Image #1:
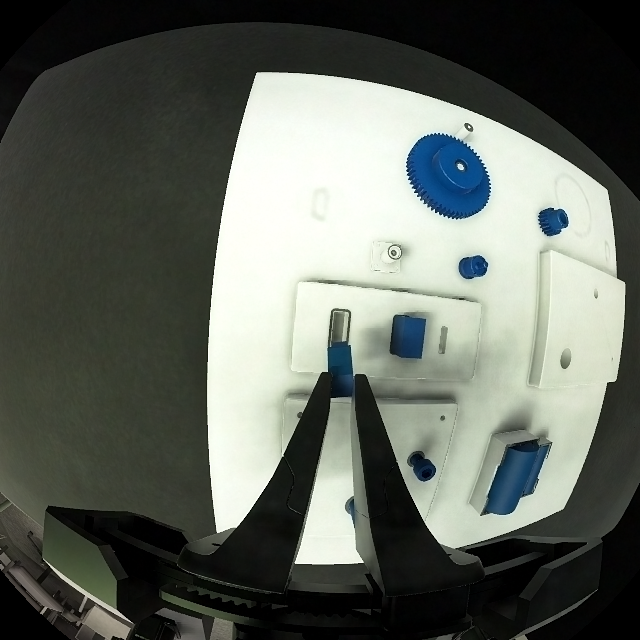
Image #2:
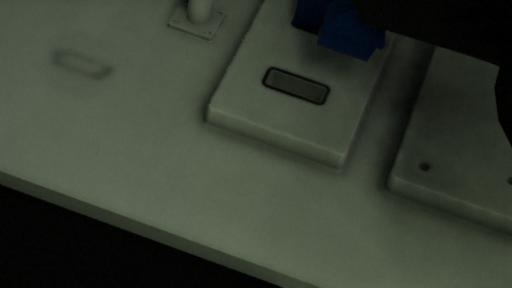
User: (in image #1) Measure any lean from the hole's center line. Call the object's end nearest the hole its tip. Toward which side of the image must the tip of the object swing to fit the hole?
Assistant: Left
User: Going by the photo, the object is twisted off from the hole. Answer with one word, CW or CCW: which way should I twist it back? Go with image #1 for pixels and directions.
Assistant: CW
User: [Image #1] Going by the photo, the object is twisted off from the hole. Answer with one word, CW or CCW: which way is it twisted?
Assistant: CCW
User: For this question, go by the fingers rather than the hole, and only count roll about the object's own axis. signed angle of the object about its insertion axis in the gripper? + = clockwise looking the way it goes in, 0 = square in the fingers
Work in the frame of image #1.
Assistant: -10°
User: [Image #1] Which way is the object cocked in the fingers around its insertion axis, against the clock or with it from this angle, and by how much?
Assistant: Against the clock, 10°
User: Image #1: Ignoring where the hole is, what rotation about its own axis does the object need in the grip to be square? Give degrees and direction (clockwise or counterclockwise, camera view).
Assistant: 10° clockwise
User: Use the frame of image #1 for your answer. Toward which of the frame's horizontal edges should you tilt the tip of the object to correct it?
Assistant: Toward the bottom edge
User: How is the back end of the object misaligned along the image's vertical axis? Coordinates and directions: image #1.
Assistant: Tilted down
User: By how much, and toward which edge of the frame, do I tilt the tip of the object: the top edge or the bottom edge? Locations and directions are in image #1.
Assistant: 12° toward the bottom edge
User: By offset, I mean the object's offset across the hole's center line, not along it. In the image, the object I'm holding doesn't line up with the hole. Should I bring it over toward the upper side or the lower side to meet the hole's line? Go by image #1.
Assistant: upper
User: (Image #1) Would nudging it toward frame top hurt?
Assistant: No
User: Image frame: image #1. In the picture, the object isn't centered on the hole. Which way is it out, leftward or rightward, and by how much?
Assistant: Leftward, 2.3 mm
